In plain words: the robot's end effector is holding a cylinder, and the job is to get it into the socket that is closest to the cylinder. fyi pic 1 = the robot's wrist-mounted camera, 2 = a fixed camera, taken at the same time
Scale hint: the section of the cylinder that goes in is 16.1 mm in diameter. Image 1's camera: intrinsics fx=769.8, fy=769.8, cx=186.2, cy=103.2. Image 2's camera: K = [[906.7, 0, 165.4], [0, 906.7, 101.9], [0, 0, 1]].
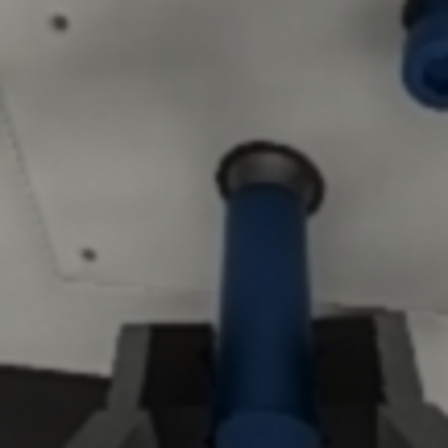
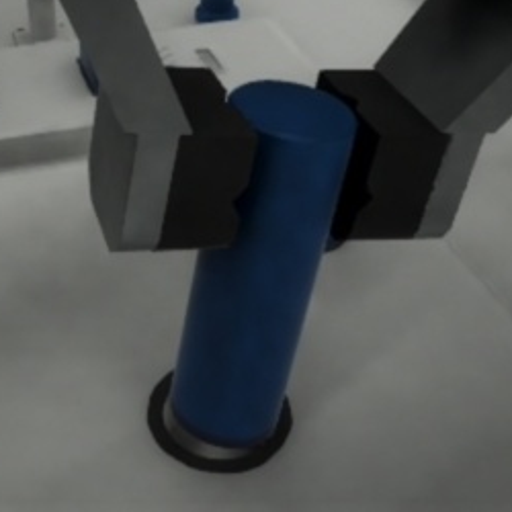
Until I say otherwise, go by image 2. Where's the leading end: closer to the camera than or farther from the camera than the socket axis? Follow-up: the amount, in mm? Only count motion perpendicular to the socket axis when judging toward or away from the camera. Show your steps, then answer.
Image 2: leading end at (223, 408), socket at (219, 412)
Image 1: leading end at (265, 211), socket at (270, 186)
Let g be the gap along the axis, d the offset away from image 2's camera, and s the offset to the right in image 2
s ≈ 0.5 mm
In image 2 it looks 0.6 mm out along the axis: 0.68 g + 0.73 d = 0.6
In image 1 it looks 5.2 mm out along the axis: 0.65 g - 0.75 d + 0.06 s = 5.2
Solving: g = 4.3 mm, d = -3.2 mm
So: closer, 3.2 mm
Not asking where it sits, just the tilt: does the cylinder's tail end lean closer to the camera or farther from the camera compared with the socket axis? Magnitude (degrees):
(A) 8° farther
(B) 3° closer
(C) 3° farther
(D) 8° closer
C
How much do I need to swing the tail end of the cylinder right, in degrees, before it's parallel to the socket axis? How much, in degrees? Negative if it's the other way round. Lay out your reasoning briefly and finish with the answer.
Leading end at (223, 408)
30 mm back along its center line: (261, 238)
If it were straight, that would be at (227, 242)
The difference has a component of 34.3 px right
At about 7.65 px/mm, that's 34.3 / 7.65 = 4.5 mm
Its tail end leans asin(4.5 / 30) = 9° that way, so its leading end points left
So: -9
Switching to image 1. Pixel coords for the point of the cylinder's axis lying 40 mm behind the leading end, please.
(265, 382)
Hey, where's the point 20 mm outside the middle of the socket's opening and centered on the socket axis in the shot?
(253, 256)
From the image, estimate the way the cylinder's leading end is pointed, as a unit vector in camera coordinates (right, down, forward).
[0.08, -0.55, 0.83]
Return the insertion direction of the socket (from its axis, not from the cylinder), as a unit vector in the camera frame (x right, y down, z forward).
[0.24, -0.55, 0.80]
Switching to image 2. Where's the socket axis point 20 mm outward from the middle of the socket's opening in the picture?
(222, 311)
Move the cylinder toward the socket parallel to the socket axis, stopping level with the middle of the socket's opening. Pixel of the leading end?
(222, 429)
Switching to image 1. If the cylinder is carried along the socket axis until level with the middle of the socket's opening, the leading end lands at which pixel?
(268, 197)
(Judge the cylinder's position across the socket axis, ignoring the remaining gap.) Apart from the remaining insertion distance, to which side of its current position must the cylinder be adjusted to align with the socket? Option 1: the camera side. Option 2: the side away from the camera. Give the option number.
1
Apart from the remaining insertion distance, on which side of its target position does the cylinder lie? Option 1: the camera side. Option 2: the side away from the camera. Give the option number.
2
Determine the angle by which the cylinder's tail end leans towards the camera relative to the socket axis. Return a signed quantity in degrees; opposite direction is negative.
2
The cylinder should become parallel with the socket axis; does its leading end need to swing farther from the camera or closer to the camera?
closer
